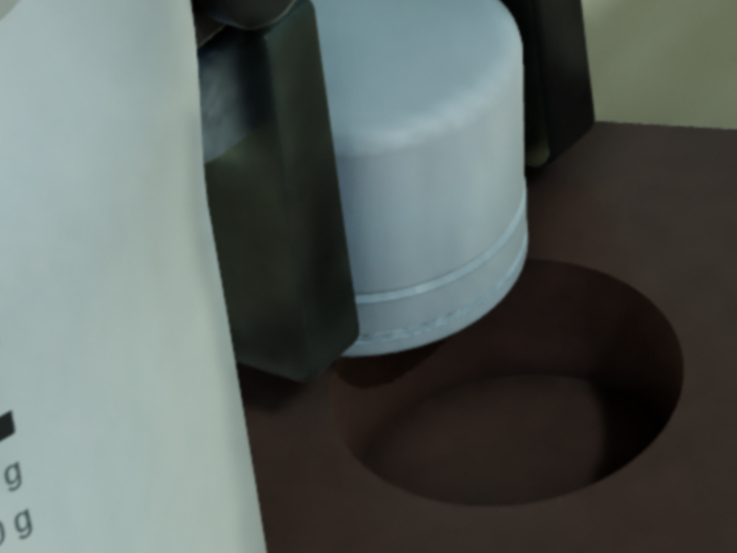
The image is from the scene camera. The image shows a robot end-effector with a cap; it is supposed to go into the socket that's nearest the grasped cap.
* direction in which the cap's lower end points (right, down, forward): [0.08, 0.75, 0.66]
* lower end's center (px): x=358, y=252
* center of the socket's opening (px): x=505, y=380

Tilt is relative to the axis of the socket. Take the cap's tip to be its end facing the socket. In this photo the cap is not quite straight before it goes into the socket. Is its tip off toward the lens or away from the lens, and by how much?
Toward the lens, 3°

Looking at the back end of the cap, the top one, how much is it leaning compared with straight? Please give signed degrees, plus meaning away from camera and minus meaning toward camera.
+3°

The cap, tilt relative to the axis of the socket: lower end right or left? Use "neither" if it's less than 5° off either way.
neither

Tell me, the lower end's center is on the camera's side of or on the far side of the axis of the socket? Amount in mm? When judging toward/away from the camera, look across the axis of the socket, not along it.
far side, 18.2 mm
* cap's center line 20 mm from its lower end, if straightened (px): x=334, y=84
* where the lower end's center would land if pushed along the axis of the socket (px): x=360, y=264
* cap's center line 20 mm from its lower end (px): x=348, y=74
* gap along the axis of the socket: 1.5 mm
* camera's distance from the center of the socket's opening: 53.8 cm
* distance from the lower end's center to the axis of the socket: 21.6 mm
